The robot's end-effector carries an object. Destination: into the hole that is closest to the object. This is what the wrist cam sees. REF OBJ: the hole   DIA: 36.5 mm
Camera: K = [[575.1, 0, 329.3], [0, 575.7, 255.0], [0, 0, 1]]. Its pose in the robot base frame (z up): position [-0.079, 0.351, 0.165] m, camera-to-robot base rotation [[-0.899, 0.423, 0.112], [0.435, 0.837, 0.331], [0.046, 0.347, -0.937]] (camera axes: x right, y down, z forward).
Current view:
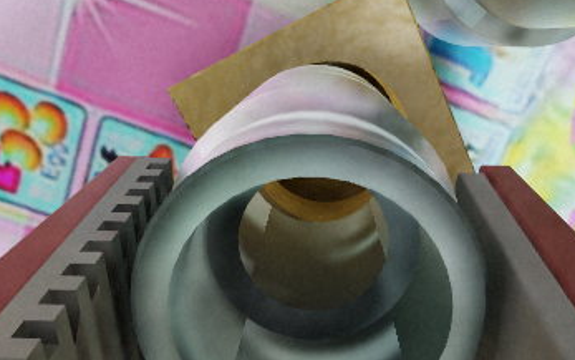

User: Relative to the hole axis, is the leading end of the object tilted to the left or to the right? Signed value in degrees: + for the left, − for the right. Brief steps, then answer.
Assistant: Leading end at (317, 154)
50 mm back along its center line: (314, 232)
If it were straight, that would be at (327, 227)
The difference has a component of 13.2 px to the left
At about 7.89 px/mm, that's 13.2 / 7.89 = 1.7 mm
Its back end leans asin(1.7 / 50) = 2° that way, so its leading end points to the right
Answer: -2

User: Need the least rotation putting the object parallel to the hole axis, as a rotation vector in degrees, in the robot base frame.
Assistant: [0, -2, 0]

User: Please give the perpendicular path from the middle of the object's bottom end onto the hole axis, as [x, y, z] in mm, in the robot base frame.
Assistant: [-2.9, 1.7, 0.0]

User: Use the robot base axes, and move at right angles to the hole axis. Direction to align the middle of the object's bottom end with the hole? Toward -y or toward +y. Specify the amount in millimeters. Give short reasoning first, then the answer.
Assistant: Move to the right ≈ 3.4 mm, along [-0.90, 0.44, 0.00]
Move toward the bottom of the picture ≈ 0.2 mm, along [0.44, 0.90, 0.00]
y: 3.4 × 0.44 + 0.2 × 0.9 = 1.7 mm
Answer: +y, 1.7 mm

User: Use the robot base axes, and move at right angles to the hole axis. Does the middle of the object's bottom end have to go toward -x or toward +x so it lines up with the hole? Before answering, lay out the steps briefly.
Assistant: Move to the right ≈ 3.4 mm, along [-0.90, 0.44, 0.00]
Move toward the bottom of the picture ≈ 0.2 mm, along [0.44, 0.90, 0.00]
x: 3.4 × -0.9 + 0.2 × 0.44 = -3.0 mm
Answer: -x

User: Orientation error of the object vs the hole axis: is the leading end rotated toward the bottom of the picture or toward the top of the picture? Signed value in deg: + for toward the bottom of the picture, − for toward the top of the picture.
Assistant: -1

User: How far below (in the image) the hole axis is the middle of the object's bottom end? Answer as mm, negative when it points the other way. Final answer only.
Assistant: -0.2
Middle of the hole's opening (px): (330, 146)
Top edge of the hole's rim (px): (330, 61)
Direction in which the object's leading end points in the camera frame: [-0.01, -0.36, 0.93]
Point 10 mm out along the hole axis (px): (333, 154)
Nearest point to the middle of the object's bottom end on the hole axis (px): (333, 155)
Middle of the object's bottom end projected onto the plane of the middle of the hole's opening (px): (315, 145)
